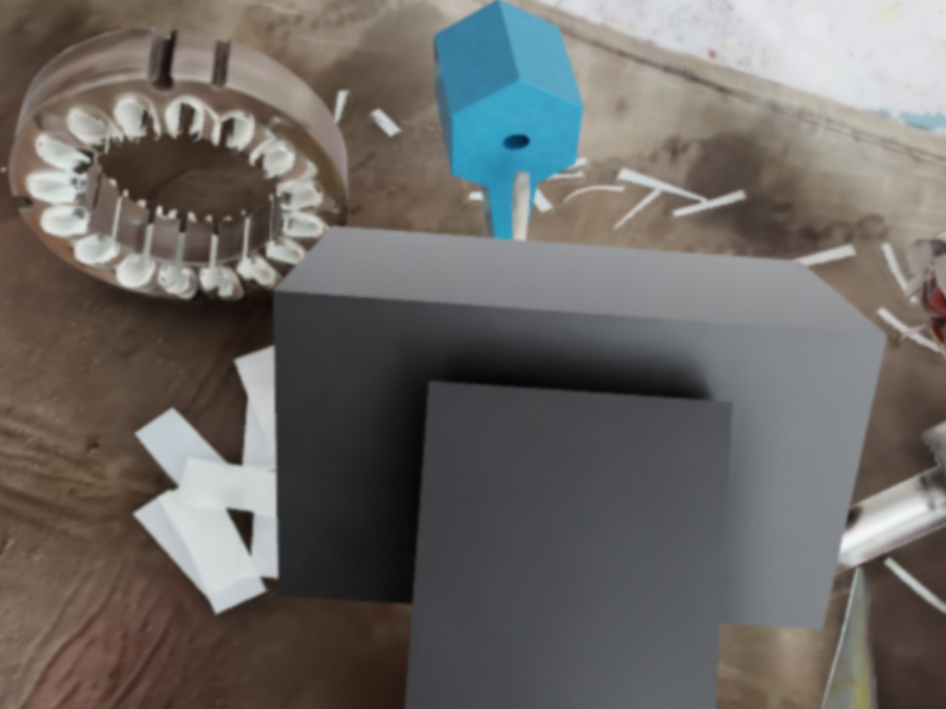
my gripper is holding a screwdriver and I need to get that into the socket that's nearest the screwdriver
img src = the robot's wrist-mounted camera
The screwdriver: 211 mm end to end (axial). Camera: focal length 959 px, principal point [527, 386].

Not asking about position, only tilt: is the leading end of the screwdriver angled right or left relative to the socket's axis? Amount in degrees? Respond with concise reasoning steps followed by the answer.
Leading end at [521, 172]
10 mm back along its center line: [520, 199]
If it were straight, that would be at [528, 198]
The difference has a component of 7.8 px left
At about 3.73 px/mm, that's 7.8 / 3.73 = 2.1 mm
Its tail end leans asin(2.1 / 10) = 12° that way, so its leading end points right
Final answer: Right, 12°
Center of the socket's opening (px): [516, 142]
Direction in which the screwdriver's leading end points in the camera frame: [0.03, -0.85, 0.52]
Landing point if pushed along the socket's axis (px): [515, 147]
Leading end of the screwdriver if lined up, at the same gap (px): [522, 166]
